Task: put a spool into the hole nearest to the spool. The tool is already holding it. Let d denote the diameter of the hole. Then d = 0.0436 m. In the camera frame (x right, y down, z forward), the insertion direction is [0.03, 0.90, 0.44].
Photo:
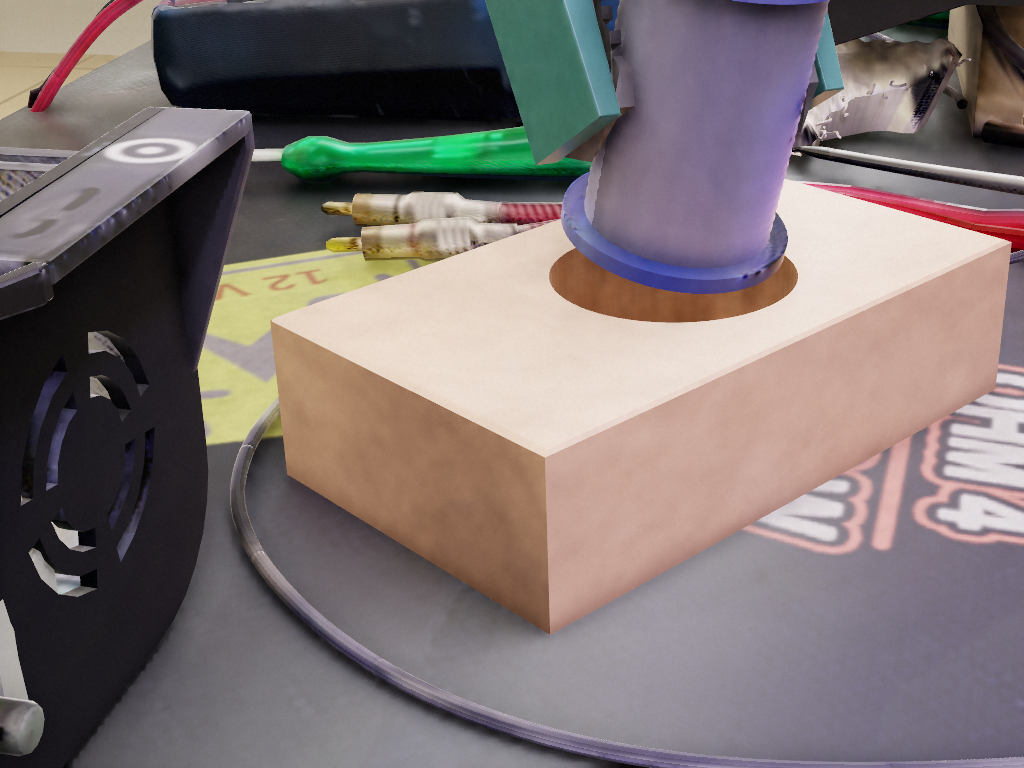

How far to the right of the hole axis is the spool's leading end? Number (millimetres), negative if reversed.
0

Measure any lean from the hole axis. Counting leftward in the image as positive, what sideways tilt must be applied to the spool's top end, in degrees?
10°

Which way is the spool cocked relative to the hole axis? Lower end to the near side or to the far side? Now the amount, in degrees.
far side, 10 degrees
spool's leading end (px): (672, 229)
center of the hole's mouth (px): (672, 272)
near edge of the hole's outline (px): (671, 322)
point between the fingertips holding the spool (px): (688, 121)
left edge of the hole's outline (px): (548, 272)
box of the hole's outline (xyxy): [549, 229, 797, 322]
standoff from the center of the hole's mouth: 8 mm
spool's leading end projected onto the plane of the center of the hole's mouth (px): (672, 273)
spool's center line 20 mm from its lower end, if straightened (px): (673, 117)
